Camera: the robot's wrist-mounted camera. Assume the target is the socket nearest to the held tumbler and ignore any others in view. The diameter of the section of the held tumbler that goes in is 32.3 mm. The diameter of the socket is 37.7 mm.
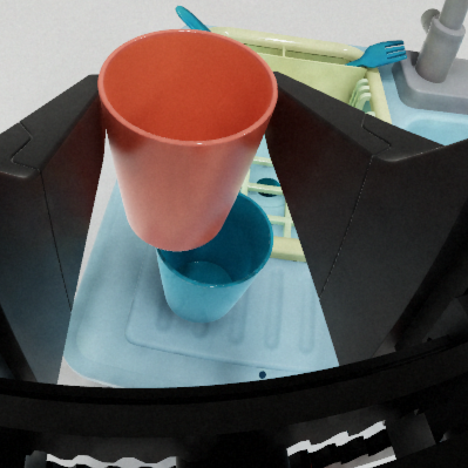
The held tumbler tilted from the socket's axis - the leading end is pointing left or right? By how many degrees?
Left, 1 deg
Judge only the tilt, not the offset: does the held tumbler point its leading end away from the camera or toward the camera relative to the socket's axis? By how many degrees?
Toward, 1 deg
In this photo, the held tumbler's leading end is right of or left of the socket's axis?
Left
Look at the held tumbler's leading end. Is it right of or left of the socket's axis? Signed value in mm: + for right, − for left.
-13.5
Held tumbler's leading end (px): (175, 209)
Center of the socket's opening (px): (214, 233)
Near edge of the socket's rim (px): (208, 283)
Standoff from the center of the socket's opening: 15.9 mm
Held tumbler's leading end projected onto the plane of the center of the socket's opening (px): (173, 234)
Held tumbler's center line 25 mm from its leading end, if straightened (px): (179, 159)
